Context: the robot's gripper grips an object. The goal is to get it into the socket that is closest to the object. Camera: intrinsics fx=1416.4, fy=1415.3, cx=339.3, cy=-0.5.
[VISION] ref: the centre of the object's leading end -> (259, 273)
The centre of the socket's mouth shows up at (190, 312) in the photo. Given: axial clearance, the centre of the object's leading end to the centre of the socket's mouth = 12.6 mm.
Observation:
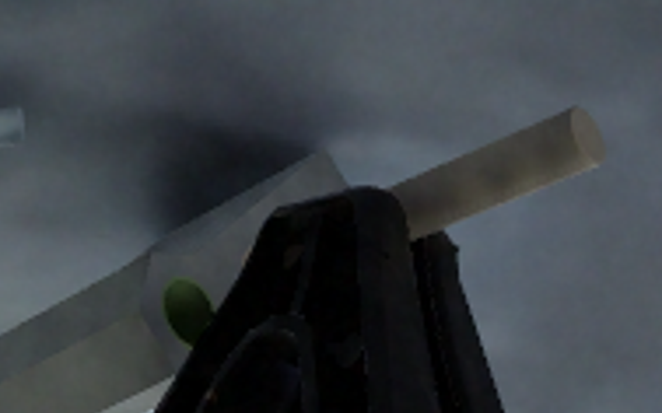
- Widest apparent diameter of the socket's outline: 70 px
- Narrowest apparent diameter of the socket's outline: 45 px
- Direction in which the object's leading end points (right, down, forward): [-0.77, 0.41, 0.49]
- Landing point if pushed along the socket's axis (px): (170, 319)

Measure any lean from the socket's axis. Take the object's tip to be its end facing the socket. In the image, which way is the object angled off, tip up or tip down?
Tip up

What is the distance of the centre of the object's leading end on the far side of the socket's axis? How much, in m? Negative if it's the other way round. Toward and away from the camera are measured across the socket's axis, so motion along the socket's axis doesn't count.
-0.003

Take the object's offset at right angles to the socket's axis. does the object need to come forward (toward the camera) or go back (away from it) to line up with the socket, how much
back, 3 mm
